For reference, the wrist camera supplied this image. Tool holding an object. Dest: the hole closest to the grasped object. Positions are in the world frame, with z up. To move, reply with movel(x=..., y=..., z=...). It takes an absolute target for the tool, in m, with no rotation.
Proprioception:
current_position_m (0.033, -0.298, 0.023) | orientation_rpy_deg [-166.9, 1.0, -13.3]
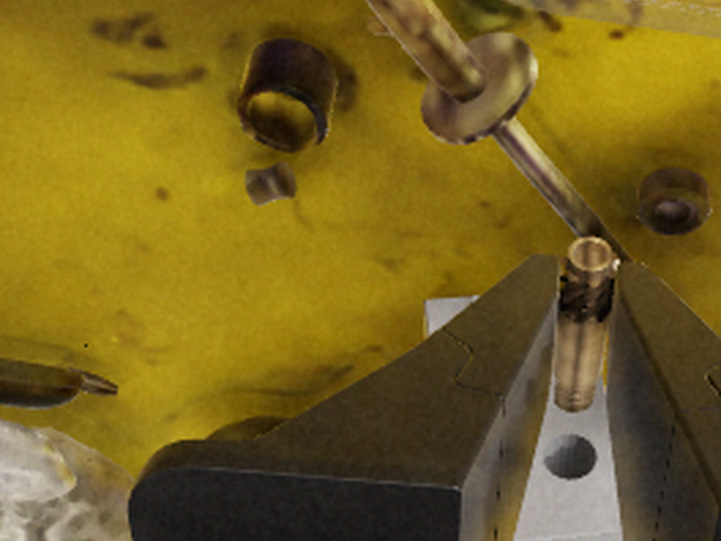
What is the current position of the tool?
(0.033, -0.298, 0.023)
